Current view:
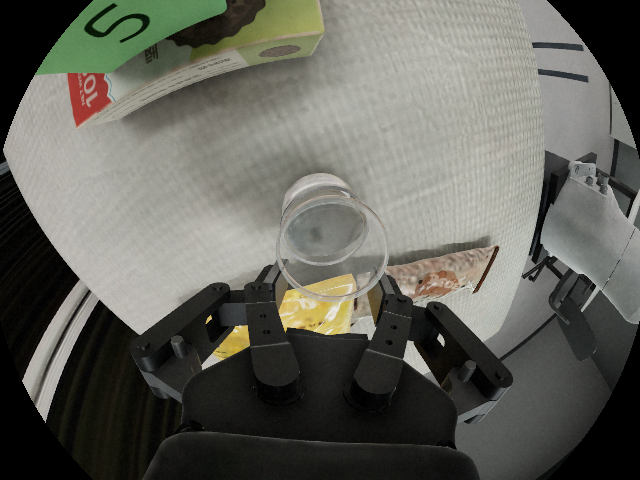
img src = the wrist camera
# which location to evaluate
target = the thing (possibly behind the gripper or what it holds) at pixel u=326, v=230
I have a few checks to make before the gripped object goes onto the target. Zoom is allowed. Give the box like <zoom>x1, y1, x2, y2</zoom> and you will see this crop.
<zoom>240, 150, 420, 330</zoom>
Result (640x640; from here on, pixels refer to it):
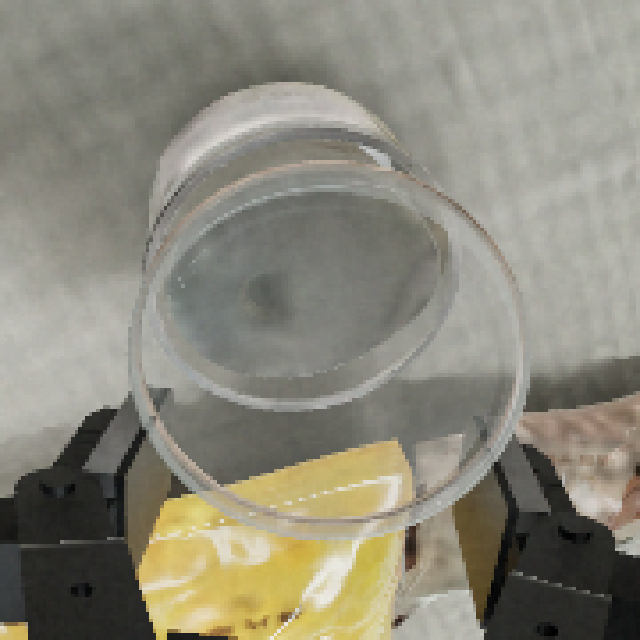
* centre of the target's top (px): [307, 284]
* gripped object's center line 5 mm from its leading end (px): [328, 371]
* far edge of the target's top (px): [346, 404]
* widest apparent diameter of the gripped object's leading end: 393 px
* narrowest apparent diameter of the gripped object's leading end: 360 px
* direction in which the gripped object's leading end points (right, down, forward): [0.07, -0.36, 0.93]
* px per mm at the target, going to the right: 5.6
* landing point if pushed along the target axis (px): [306, 288]
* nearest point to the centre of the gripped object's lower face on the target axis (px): [329, 353]
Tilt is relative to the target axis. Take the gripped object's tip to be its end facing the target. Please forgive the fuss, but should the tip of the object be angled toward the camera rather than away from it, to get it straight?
Yes
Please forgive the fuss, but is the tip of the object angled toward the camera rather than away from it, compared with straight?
No
